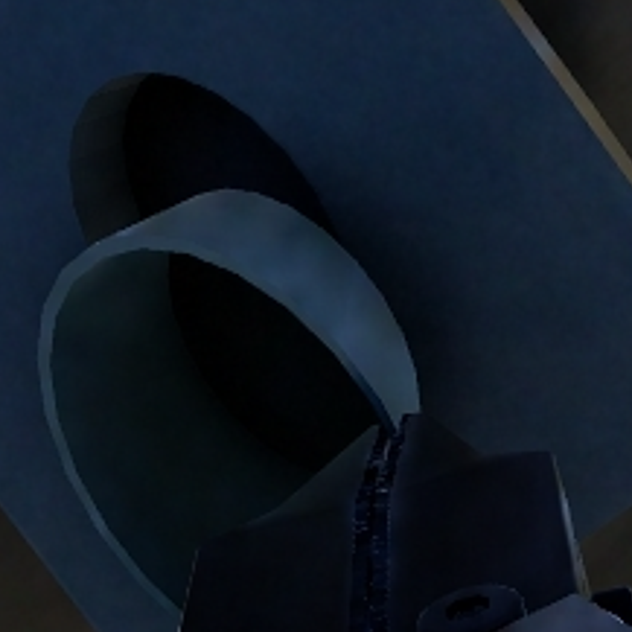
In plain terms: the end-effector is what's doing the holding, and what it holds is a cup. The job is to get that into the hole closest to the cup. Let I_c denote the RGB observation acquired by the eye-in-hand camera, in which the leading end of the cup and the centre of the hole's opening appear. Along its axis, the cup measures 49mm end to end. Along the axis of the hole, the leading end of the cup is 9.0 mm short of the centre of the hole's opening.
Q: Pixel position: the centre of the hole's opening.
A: (212, 242)

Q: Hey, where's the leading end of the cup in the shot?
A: (292, 336)

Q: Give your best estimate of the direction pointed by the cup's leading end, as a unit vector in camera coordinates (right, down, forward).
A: [0.02, -0.20, 0.98]

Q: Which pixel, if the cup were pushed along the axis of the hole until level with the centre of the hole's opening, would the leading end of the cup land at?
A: (302, 321)

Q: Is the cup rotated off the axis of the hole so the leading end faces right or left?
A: left

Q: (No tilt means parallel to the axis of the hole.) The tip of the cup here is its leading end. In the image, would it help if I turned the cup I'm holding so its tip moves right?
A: Yes

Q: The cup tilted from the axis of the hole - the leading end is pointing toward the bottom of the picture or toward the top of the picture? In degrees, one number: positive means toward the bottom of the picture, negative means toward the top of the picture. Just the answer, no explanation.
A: -3

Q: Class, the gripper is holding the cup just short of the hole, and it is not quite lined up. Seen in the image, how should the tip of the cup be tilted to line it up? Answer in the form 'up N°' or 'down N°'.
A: down 3°

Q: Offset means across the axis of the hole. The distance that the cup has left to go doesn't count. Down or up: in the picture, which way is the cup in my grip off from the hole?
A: down

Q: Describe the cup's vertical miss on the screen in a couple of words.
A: Too far down
